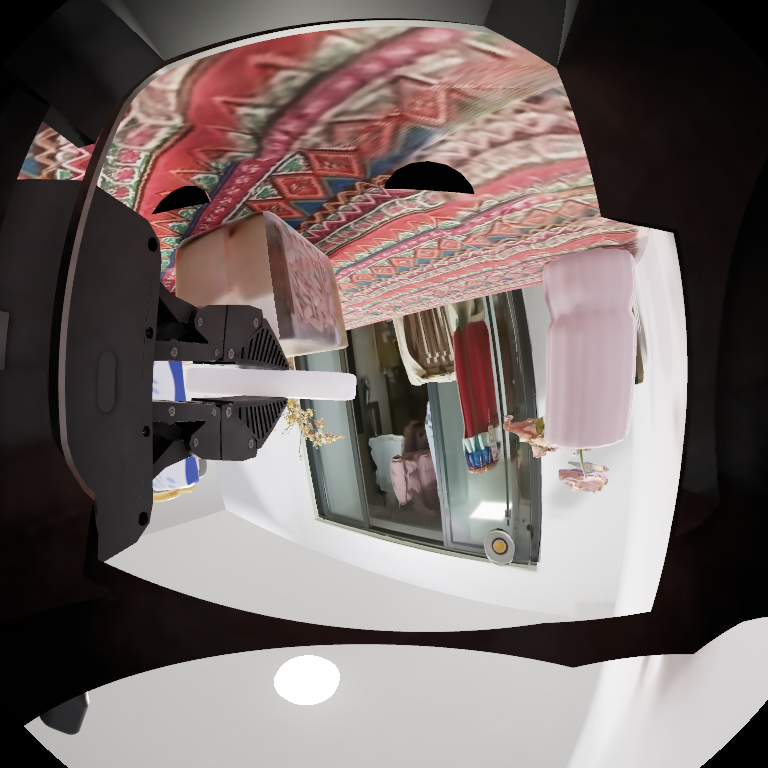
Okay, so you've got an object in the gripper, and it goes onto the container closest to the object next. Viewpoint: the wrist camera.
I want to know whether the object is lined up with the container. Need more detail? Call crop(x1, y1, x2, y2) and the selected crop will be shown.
crop(90, 150, 450, 510)
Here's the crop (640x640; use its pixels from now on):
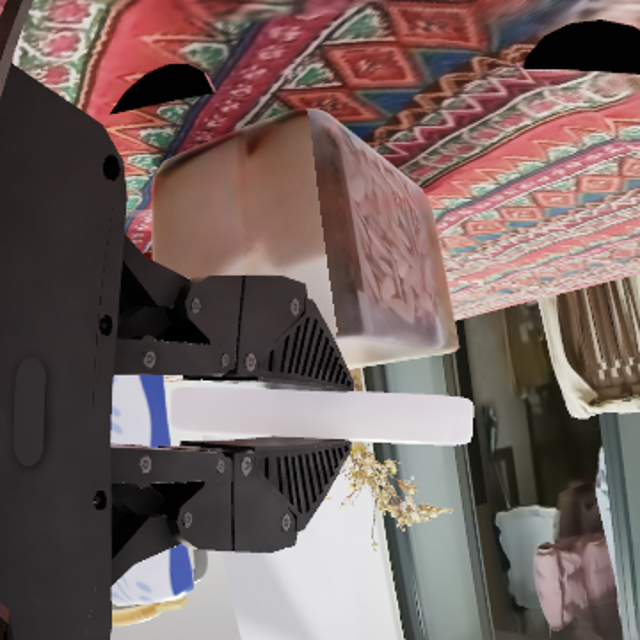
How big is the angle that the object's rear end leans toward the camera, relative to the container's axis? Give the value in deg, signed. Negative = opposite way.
0.3
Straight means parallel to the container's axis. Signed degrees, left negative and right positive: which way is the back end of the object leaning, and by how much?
-9.6°
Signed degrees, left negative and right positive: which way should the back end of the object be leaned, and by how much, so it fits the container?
+9.6°
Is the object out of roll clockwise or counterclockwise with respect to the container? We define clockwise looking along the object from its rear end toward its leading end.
Clockwise
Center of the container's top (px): (328, 359)
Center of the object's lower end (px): (332, 398)
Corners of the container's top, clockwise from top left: (153, 374), (346, 331), (463, 351), (317, 375)
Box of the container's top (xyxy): [153, 331, 463, 375]
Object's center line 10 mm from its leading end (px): (331, 419)
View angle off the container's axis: 84.2°
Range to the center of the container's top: 31.7 cm
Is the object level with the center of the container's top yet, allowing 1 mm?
No
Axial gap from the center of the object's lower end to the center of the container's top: 20.7 mm
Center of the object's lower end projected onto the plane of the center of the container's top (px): (327, 355)
